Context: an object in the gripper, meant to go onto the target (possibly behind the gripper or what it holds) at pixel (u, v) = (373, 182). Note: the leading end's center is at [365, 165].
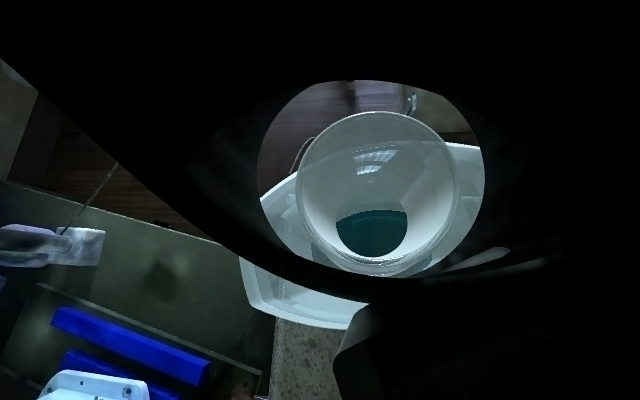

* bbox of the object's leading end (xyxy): [252, 68, 489, 287]
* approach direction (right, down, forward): [0.17, 0.25, 0.95]
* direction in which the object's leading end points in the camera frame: [0.10, 0.26, 0.96]
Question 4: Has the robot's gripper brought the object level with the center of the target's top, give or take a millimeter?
no
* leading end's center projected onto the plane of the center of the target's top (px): [365, 182]
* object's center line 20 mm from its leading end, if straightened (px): [362, 95]
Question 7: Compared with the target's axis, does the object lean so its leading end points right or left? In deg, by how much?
left, 4 deg
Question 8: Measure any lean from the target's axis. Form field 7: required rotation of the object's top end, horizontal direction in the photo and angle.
Left, 4°
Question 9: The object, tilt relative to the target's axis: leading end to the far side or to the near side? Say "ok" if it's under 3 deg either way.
ok
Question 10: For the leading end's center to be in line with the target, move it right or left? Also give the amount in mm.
right, 1.7 mm
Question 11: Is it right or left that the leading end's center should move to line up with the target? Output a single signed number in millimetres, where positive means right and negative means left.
1.7
